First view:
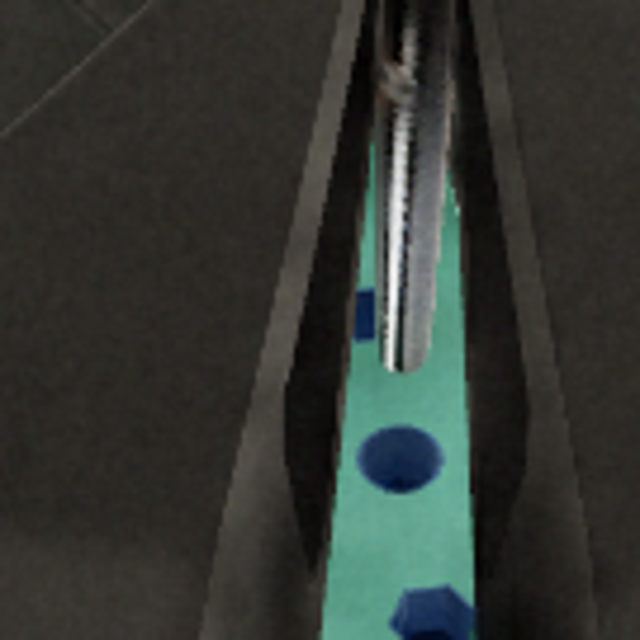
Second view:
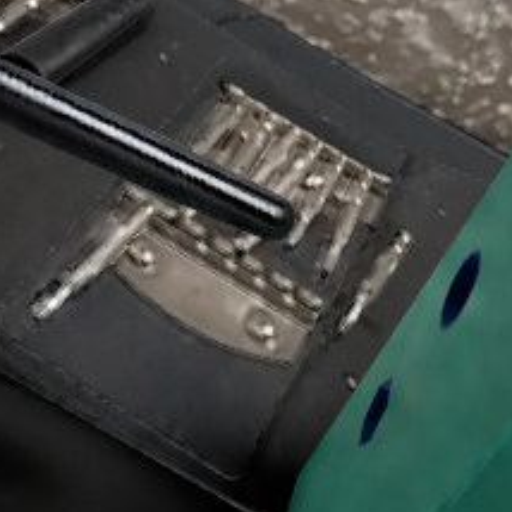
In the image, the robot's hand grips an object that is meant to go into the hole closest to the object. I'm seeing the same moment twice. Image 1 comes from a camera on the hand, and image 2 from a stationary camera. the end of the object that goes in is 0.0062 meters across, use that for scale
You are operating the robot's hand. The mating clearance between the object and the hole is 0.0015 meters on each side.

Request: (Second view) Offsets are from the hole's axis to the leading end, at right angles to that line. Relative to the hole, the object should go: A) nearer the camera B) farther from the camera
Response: A
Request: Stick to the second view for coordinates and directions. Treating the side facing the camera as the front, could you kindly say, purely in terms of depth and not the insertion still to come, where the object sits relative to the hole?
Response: Behind it
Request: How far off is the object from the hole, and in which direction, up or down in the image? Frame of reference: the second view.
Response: 1.8 mm down
